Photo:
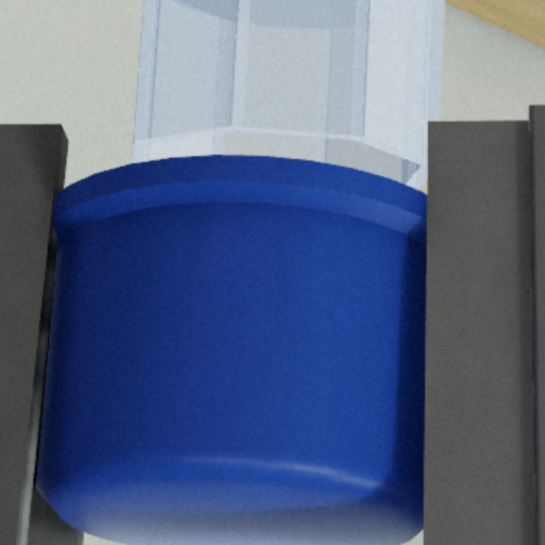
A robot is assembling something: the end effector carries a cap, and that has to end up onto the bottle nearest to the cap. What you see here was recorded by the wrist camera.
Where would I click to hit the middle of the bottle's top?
(279, 167)
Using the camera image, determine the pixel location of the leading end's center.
(253, 239)
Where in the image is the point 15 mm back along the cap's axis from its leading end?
(244, 421)
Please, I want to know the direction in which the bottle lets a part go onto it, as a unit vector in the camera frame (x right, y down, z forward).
[0.06, -0.98, 0.20]
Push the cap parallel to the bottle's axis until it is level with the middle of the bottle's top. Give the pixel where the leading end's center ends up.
(259, 132)
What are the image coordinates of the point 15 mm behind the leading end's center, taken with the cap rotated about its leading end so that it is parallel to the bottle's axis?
(241, 427)
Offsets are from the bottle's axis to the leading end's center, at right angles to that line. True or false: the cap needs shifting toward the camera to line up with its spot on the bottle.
False
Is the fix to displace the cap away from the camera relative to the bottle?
Yes
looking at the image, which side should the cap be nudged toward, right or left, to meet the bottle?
right
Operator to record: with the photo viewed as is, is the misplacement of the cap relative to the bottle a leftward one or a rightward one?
Leftward
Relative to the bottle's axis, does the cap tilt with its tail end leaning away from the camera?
no
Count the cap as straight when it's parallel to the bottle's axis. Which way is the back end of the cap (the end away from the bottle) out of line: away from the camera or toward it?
Toward it
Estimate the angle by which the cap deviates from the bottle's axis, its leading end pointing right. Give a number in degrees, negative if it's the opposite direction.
-1
